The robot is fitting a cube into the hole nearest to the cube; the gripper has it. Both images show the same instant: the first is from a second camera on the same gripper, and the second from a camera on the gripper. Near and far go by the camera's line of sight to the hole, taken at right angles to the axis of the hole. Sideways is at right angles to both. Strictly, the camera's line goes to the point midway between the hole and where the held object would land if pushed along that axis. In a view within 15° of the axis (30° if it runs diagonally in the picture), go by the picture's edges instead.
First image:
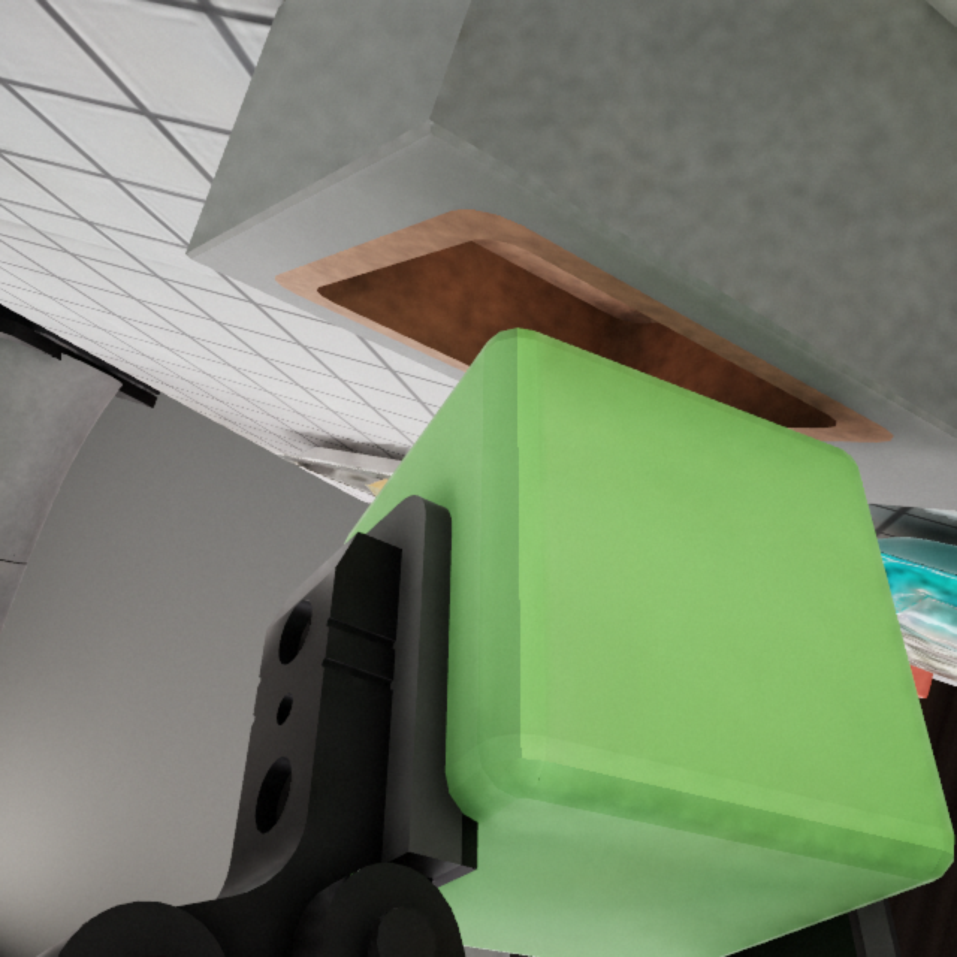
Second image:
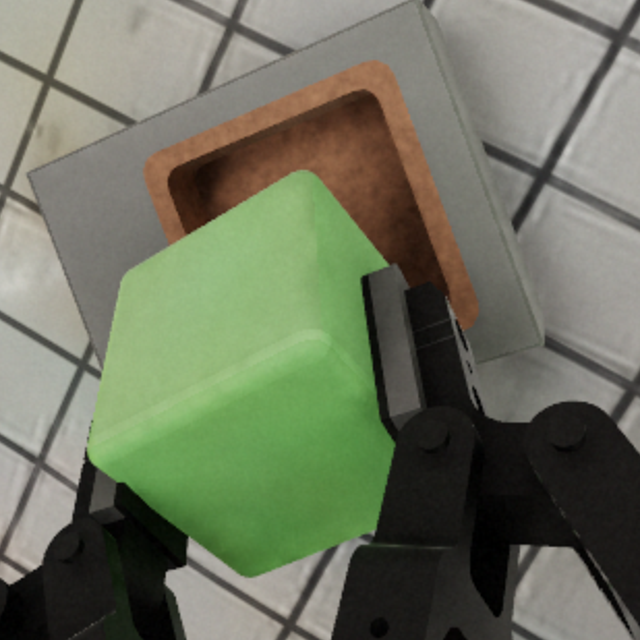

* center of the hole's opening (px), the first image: [560, 354]
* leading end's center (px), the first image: [584, 494]
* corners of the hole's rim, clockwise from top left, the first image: [307, 290], [495, 233], [852, 428], [598, 426]
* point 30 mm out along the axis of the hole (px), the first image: [491, 565]
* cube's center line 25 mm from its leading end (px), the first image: [595, 669]
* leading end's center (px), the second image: [275, 290]
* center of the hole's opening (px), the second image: [303, 238]
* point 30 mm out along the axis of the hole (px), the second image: [265, 253]
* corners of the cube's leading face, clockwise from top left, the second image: [120, 272], [306, 160], [425, 308], [250, 395]
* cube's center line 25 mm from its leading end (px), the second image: [275, 373]
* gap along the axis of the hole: 18 mm
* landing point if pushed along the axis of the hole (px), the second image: [296, 278]
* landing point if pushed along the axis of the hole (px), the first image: [625, 365]

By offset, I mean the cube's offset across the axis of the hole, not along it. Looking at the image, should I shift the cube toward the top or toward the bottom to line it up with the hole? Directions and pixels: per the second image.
Shift it toward the top of the image.

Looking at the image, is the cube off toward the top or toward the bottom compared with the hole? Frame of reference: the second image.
It's off toward the bottom of the image.

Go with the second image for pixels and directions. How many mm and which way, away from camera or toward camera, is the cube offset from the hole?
6 mm away from the camera.

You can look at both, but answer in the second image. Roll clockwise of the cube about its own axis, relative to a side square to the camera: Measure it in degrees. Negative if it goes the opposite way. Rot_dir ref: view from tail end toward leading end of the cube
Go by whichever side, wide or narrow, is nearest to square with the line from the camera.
-35

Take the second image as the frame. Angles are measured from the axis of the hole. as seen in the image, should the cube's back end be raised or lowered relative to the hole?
it should be raised.

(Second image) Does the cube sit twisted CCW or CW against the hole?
It sits twisted 9° CCW.

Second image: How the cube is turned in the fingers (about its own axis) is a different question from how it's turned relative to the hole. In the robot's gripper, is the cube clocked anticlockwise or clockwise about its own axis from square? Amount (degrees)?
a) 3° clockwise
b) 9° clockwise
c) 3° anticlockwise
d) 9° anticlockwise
d

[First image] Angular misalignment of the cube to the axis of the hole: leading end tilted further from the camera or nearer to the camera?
further

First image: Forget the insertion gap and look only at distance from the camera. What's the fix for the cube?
Move it away from the camera.

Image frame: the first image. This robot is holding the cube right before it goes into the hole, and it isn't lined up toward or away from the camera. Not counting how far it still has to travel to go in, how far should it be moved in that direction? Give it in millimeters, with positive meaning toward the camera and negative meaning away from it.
-4 mm

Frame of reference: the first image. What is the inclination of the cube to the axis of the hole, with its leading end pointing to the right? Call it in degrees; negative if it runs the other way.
-16

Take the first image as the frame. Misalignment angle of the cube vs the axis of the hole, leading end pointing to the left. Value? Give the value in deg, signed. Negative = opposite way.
16
